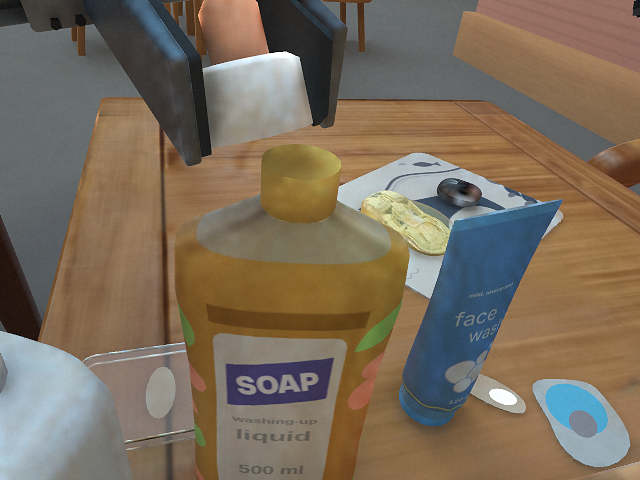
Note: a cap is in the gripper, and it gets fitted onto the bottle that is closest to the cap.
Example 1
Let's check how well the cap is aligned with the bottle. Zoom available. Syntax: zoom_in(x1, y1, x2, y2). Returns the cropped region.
zoom_in(120, 0, 430, 310)
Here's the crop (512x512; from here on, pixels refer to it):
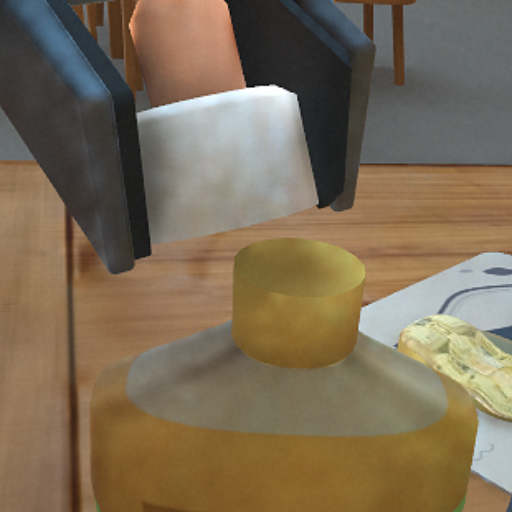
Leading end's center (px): (229, 221)
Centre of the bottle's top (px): (300, 265)
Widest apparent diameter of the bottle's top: 132 px
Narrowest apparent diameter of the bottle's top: 58 px
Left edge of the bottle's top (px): (233, 260)
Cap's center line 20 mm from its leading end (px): (198, 97)
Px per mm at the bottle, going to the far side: 2.3
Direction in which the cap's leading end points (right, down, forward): [0.21, 0.92, 0.32]
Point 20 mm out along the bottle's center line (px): (309, 160)
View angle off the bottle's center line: 64°
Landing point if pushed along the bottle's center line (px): (228, 283)
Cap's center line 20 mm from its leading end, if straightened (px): (232, 98)
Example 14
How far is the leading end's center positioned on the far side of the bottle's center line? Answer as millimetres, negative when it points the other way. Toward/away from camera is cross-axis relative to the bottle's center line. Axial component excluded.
-9
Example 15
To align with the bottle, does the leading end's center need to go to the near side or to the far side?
Far side
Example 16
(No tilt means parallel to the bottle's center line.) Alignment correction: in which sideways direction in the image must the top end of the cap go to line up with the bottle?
Right
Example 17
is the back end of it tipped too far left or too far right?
left
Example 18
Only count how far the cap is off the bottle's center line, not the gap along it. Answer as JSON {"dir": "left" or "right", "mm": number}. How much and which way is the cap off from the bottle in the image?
{"dir": "left", "mm": 13}
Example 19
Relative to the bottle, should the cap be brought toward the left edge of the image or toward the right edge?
It should be brought toward the right edge.
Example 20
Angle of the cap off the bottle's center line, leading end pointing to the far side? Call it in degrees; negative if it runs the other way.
-17
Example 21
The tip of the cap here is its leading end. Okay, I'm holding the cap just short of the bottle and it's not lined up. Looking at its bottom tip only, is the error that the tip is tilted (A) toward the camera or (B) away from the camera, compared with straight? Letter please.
A
